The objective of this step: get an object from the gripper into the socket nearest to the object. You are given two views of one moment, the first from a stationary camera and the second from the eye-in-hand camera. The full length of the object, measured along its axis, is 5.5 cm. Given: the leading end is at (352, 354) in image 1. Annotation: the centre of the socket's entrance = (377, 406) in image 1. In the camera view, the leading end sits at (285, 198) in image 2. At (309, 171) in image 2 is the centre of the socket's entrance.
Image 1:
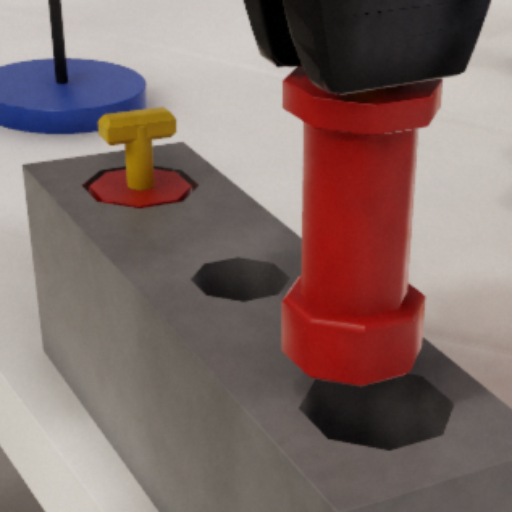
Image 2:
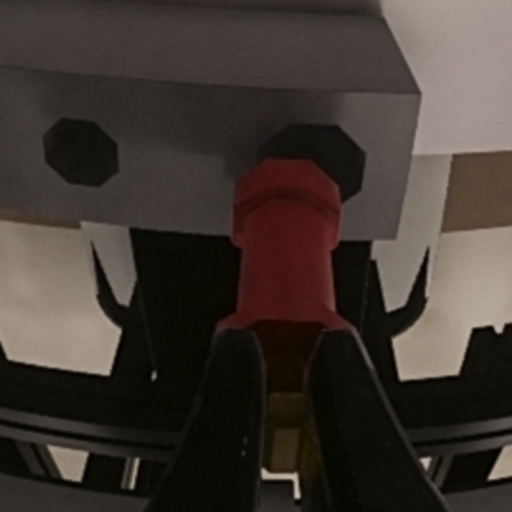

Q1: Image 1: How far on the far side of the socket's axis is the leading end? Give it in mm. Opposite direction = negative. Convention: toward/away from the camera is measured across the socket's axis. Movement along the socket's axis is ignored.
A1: 3
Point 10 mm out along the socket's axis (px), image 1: (381, 346)
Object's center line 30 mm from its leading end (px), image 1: (360, 154)
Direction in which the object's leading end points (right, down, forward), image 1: [-0.04, 0.82, 0.57]
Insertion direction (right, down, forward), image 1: [-0.05, 0.82, 0.57]
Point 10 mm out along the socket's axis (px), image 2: (312, 200)
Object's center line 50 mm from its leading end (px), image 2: (284, 422)
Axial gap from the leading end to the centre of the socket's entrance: 7 mm
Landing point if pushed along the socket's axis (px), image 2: (285, 178)
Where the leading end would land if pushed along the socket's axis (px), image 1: (349, 394)

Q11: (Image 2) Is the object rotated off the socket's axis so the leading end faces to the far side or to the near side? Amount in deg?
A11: 0 deg
